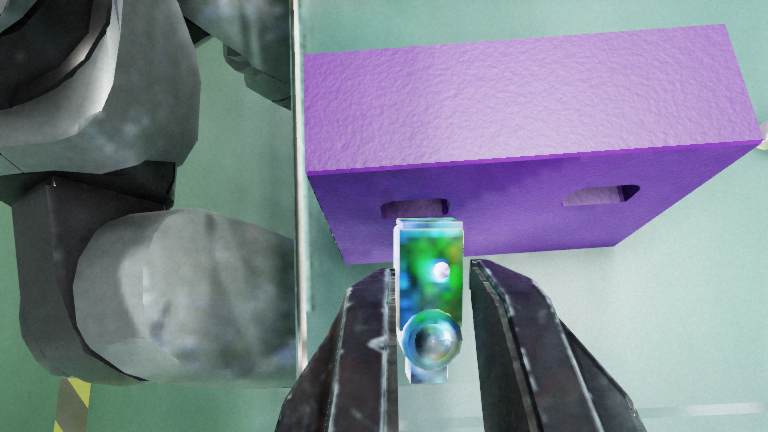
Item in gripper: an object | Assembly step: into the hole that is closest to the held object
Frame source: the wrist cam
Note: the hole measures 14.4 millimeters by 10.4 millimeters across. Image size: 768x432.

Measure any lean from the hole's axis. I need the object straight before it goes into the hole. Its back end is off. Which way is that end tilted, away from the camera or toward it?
Away from the camera.
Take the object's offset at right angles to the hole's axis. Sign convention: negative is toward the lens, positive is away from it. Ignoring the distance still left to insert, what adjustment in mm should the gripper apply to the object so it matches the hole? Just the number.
4.1
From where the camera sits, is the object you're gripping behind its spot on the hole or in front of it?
In front
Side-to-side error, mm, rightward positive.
2.6 mm
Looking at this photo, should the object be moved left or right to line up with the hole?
It should be moved left.
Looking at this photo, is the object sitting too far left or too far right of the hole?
It's sitting too far right.
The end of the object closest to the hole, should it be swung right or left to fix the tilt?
It should be swung left.
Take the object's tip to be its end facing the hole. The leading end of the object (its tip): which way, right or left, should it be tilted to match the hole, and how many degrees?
Left, 5°
